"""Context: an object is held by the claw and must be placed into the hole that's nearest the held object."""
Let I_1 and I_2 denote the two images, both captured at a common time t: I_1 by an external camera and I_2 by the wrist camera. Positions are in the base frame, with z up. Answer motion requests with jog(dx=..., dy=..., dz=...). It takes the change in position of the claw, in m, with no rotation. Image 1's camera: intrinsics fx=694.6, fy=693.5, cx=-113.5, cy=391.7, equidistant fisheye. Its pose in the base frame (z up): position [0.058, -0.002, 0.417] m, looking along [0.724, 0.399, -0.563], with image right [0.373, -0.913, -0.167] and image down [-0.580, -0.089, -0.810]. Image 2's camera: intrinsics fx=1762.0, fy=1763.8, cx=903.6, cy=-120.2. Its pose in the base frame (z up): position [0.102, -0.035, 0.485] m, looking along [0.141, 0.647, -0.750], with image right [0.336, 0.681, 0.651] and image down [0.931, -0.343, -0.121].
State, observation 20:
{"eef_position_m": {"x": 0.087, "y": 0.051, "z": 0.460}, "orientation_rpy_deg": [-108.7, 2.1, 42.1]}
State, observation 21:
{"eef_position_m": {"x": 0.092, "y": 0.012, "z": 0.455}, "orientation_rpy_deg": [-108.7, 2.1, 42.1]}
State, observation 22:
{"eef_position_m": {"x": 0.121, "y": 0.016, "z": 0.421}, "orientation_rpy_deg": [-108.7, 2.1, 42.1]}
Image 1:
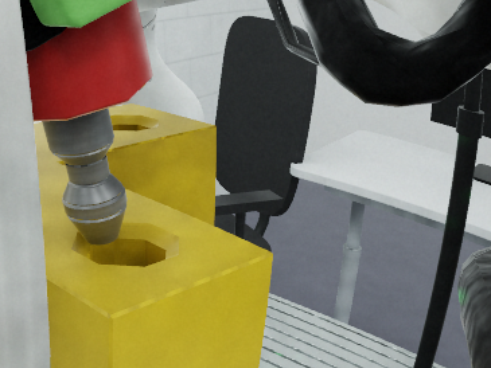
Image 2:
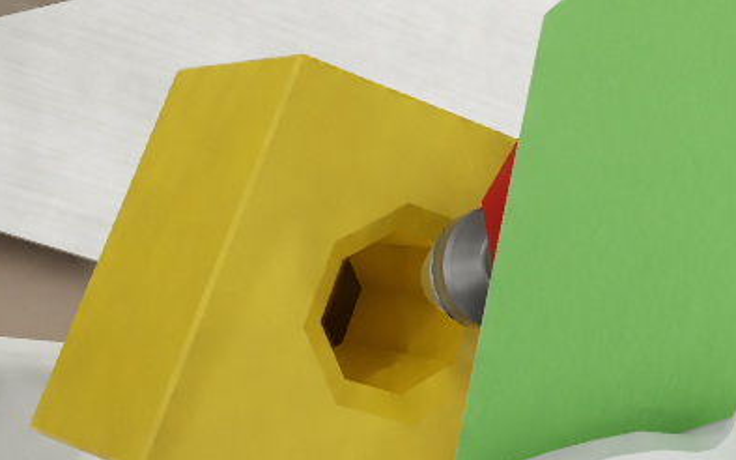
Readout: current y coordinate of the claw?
0.016

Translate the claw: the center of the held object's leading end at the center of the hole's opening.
jog(dx=0.001, dy=-0.003, dz=-0.001)

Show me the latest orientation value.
[-108.7, 2.1, 42.1]
